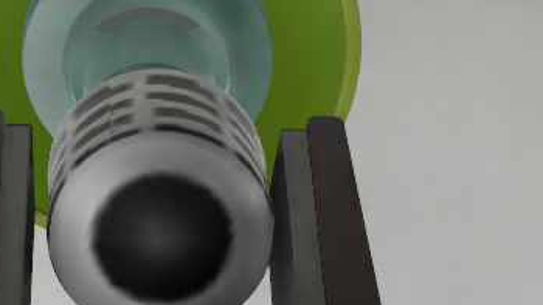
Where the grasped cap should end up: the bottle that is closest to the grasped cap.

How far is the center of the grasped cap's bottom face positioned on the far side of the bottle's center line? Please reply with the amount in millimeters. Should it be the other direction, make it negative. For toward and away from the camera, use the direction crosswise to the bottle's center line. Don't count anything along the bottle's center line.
-2.0
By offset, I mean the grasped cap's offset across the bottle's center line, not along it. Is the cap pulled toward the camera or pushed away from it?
pulled
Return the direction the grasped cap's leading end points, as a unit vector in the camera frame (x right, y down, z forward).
[-0.10, -0.32, 0.94]
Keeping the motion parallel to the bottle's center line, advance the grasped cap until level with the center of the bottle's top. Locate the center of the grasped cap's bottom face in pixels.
[153, 117]
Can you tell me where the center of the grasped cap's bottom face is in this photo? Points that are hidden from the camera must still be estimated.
[157, 173]
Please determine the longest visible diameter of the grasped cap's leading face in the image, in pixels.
216 px
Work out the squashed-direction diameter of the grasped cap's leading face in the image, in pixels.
203 px
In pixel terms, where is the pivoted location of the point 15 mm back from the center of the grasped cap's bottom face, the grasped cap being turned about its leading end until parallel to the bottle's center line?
[160, 222]
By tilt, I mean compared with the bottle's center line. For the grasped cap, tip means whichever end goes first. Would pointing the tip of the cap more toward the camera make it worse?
No
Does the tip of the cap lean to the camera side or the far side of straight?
It leans to the far side, by 4°.
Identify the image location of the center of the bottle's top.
[151, 130]
